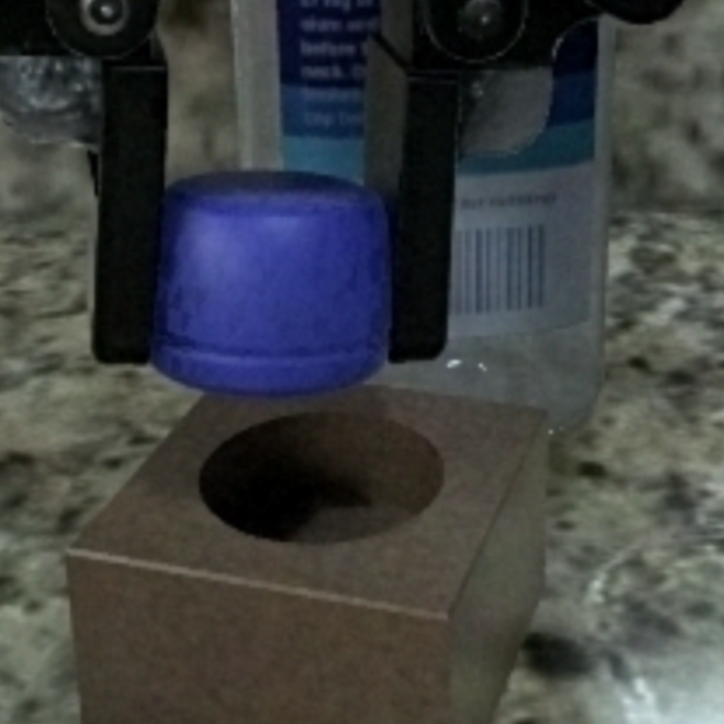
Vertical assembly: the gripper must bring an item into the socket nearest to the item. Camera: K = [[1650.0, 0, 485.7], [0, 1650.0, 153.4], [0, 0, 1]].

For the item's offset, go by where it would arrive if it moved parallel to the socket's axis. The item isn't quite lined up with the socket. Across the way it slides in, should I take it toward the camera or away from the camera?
away
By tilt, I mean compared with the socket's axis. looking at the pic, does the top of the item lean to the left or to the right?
right
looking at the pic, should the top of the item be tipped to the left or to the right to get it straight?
left
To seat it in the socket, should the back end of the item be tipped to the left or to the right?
left
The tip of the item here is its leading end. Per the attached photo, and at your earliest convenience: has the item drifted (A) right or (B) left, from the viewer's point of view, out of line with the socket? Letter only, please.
B
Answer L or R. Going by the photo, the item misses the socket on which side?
L
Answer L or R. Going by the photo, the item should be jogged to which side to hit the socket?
R
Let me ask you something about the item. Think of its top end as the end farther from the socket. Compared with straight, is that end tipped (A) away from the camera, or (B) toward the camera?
A
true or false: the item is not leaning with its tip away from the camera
true
